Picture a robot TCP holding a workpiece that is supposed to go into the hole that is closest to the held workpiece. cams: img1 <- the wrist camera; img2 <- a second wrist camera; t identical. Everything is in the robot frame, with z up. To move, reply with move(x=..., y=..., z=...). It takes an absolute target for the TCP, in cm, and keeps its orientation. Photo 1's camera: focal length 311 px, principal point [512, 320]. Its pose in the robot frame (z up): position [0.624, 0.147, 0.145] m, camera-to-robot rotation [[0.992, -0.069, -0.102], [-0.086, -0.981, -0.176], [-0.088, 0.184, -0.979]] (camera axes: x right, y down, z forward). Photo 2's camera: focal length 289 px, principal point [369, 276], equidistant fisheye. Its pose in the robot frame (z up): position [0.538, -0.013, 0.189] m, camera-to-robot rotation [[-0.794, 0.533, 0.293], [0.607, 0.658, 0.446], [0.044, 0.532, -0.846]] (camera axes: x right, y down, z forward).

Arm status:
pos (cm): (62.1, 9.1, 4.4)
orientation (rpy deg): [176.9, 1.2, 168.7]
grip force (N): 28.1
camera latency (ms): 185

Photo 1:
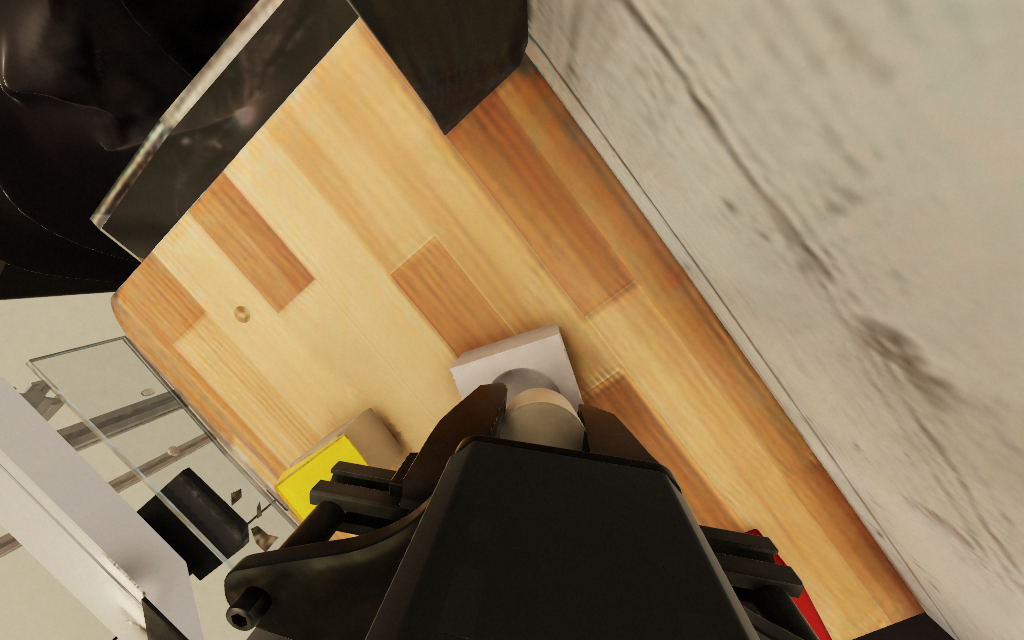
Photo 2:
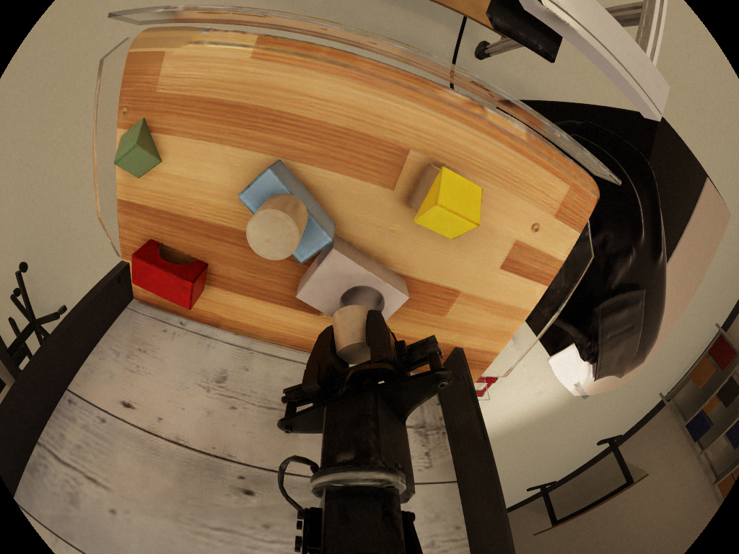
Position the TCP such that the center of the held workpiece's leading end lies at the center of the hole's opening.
move(x=61.4, y=9.4, z=3.2)
